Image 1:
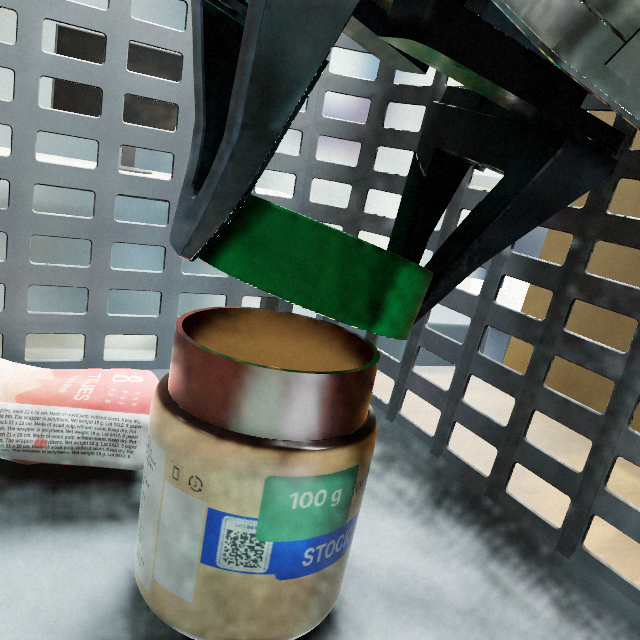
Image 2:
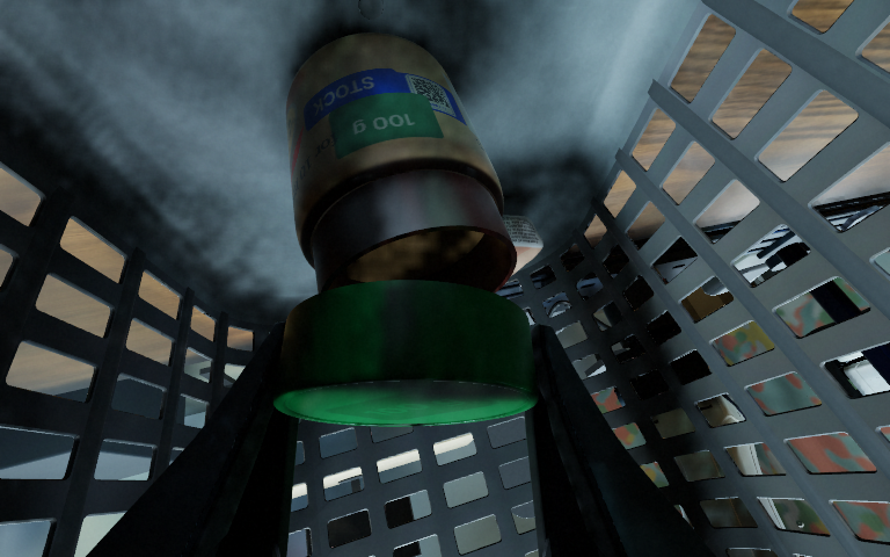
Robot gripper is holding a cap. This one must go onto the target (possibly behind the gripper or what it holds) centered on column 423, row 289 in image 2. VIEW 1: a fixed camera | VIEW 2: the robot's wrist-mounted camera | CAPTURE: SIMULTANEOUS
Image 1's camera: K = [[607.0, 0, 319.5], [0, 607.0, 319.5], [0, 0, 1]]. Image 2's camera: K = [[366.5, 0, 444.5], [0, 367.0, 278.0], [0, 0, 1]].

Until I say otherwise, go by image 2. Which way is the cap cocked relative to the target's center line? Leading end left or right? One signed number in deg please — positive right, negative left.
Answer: 14.0

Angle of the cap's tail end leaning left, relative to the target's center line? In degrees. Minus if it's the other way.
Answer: 14.0

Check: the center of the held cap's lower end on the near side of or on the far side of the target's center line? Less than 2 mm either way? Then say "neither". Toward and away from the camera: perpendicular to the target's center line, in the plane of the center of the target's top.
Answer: far side

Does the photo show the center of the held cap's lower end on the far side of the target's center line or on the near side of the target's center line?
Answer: far side
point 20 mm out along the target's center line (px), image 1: [291, 268]
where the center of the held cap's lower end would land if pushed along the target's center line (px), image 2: [402, 299]

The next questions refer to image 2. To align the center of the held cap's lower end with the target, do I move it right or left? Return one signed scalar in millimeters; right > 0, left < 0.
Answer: 6.8
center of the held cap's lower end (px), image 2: [411, 335]

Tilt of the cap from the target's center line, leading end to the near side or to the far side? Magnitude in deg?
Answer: 0.7° to the far side
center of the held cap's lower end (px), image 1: [301, 294]
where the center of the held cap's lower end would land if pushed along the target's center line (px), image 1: [294, 332]
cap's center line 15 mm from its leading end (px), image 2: [410, 388]
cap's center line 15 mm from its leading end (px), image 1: [320, 246]
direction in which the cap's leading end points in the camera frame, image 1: [-0.38, 0.92, 0.11]
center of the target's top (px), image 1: [279, 335]

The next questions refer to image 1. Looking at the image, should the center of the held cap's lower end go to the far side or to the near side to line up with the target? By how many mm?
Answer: 6.2 mm to the near side

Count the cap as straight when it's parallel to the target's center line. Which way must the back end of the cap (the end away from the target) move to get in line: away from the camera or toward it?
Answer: Toward it
